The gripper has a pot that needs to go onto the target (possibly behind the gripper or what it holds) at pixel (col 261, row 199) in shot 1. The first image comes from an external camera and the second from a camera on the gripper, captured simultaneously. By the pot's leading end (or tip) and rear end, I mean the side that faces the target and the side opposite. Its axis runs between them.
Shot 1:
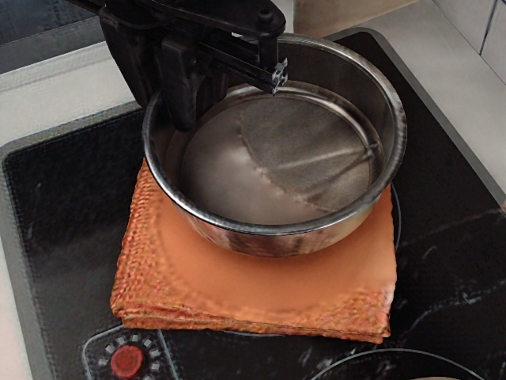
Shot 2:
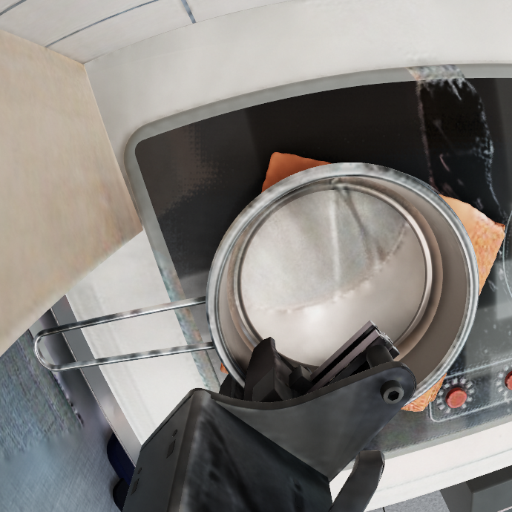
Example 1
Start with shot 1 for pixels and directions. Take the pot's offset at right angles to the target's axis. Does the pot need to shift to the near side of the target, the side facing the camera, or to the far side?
near

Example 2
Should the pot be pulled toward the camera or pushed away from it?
pulled

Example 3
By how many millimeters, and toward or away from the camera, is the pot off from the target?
14 mm away from the camera.

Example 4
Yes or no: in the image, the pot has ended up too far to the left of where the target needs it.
No

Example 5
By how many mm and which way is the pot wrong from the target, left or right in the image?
6 mm right

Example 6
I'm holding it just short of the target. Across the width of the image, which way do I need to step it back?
To the left.
